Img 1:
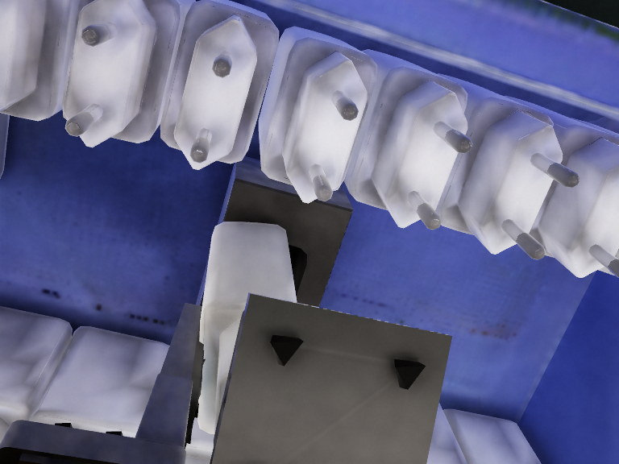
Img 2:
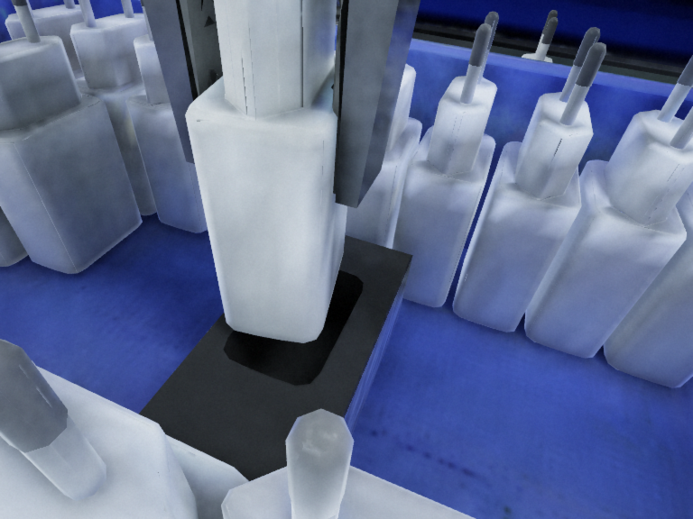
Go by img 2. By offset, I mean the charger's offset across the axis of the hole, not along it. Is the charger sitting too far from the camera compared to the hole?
Yes
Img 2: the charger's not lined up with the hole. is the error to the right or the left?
to the left
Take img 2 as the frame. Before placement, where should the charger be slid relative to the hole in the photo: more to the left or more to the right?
It should be slid more to the right.
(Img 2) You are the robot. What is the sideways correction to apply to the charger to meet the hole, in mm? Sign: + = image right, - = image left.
+2 mm
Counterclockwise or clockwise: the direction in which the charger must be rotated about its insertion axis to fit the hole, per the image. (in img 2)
clockwise
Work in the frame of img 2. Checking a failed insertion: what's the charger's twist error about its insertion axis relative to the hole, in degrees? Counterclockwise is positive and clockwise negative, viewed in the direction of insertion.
12°
